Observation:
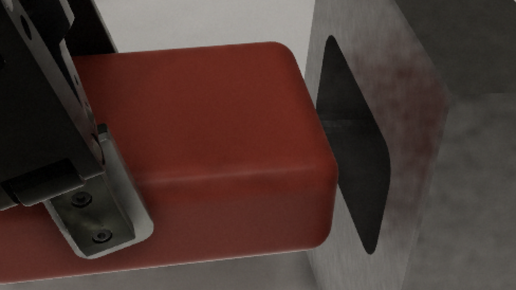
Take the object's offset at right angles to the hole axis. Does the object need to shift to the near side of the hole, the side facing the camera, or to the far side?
near
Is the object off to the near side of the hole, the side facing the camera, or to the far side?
far
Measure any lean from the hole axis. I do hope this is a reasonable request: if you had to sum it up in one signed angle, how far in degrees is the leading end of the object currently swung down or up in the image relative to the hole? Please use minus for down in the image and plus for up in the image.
+3°
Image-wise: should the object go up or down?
Down
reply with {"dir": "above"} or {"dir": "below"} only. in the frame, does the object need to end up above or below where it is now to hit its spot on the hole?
{"dir": "below"}
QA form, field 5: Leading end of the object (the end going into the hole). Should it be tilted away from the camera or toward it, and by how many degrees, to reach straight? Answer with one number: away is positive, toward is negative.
2°
